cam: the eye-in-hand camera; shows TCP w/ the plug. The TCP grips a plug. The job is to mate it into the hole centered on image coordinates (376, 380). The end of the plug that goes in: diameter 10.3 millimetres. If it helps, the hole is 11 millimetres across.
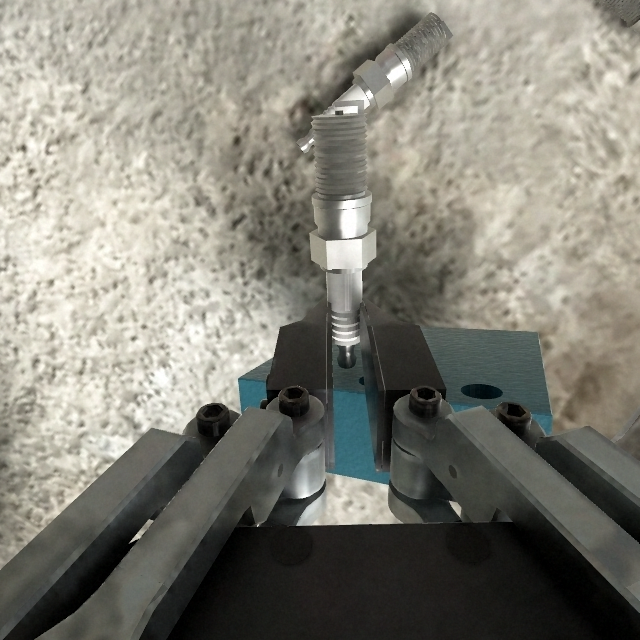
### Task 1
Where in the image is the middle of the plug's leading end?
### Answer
(346, 363)

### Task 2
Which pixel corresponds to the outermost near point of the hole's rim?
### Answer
(377, 387)

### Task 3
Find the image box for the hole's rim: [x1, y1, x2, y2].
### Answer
[358, 374, 394, 387]

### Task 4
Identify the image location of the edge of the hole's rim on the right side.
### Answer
(394, 380)

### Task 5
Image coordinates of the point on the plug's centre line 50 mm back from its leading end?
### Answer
(342, 209)

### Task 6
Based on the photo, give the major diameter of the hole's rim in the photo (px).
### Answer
36 px

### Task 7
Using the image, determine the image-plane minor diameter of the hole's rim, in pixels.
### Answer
13 px

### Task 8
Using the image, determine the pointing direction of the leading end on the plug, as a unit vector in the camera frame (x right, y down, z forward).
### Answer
[0.06, 0.88, 0.47]

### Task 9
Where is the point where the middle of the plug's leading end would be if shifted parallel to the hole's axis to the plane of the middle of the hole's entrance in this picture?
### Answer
(347, 373)

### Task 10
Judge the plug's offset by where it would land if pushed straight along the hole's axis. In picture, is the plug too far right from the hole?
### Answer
No

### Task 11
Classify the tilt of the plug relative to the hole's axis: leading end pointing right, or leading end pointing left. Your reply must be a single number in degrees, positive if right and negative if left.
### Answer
-1

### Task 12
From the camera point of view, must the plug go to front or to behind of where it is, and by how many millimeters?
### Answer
To front, 7.3 mm

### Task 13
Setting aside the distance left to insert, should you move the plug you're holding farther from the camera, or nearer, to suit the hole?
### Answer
Nearer

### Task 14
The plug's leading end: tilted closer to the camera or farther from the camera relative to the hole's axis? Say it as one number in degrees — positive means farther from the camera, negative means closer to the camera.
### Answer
15

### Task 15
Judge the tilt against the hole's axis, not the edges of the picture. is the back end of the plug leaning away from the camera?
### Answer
no
